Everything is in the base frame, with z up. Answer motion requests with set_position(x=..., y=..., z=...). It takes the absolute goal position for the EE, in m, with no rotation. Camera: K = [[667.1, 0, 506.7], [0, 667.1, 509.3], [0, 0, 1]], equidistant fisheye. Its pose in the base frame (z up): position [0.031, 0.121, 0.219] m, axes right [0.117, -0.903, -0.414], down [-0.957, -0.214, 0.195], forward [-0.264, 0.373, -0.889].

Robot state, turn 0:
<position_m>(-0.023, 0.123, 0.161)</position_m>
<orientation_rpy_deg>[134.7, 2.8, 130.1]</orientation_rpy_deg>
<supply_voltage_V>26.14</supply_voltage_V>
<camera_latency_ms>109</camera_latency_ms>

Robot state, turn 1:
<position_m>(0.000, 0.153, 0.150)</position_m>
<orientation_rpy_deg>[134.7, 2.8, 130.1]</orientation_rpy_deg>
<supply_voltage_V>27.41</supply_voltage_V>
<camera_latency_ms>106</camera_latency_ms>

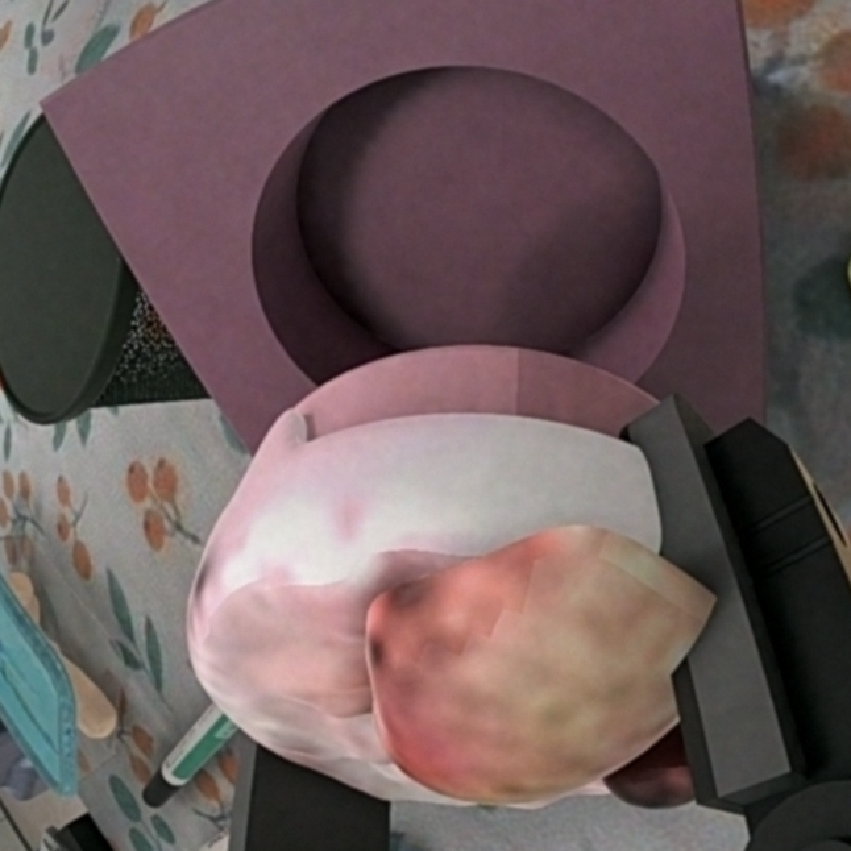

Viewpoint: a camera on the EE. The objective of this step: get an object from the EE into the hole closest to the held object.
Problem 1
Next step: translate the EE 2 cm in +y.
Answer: set_position(x=0.000, y=0.173, z=0.150)

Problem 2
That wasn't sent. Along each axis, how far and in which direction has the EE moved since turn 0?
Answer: (0.023, 0.030, -0.011)

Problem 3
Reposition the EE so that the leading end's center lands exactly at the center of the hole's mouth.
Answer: set_position(x=0.033, y=0.169, z=0.135)
